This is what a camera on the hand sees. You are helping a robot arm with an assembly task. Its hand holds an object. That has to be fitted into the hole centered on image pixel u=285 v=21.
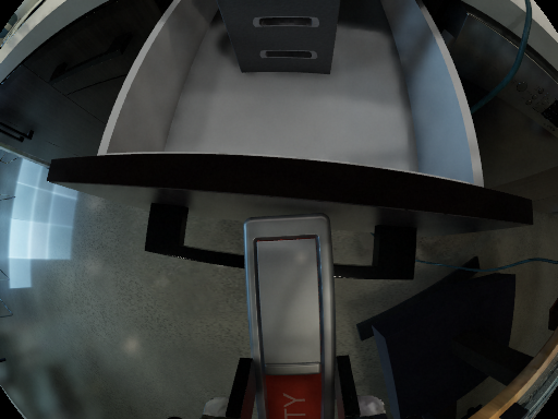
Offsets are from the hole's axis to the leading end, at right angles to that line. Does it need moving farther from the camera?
Yes.

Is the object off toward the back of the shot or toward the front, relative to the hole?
Toward the front

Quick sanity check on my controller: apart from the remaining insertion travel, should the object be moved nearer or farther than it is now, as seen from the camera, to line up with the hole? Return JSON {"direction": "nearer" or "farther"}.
{"direction": "farther"}

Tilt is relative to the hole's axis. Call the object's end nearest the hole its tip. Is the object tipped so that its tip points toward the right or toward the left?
Its tip points toward the left.

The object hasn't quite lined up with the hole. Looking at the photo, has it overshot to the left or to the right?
It has overshot to the right.

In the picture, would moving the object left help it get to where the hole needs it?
Yes

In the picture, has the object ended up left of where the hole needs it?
No

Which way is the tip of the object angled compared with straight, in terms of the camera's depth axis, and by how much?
Away from the camera, 3°

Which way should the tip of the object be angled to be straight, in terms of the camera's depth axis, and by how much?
Toward the camera, 3°

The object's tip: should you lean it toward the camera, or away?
toward
